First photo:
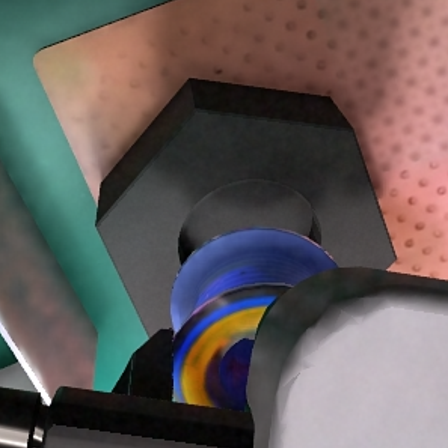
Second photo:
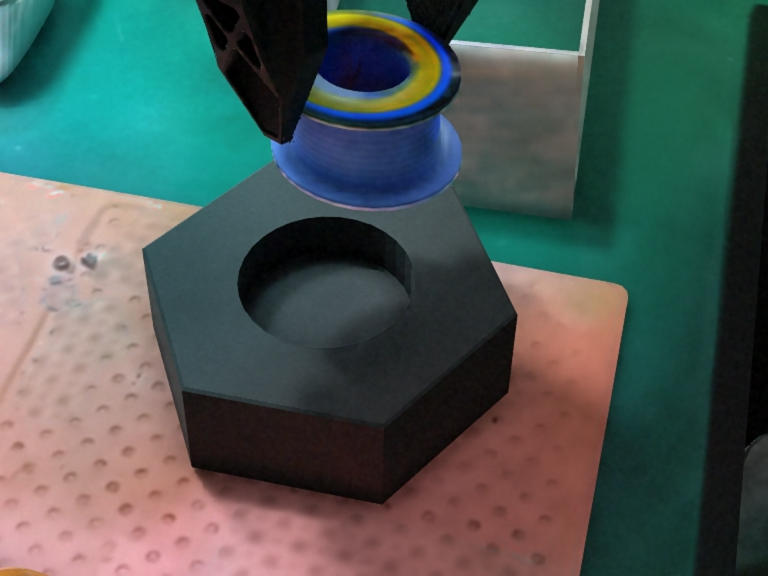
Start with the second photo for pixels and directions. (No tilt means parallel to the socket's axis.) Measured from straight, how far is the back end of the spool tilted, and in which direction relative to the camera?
5°, away from the camera
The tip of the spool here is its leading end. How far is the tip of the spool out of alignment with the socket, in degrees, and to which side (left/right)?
4 degrees, left
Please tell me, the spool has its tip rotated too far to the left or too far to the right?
Too far to the left.
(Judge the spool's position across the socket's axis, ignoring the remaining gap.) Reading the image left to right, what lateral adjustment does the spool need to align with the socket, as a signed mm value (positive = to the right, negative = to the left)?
-10 mm
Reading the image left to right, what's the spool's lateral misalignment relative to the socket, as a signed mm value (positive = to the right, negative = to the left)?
+10 mm
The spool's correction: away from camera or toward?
Away from the camera.
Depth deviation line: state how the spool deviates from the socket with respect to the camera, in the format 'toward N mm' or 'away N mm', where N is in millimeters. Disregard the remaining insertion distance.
toward 2 mm
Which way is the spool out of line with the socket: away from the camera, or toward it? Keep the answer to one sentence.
It is out of line toward the camera.
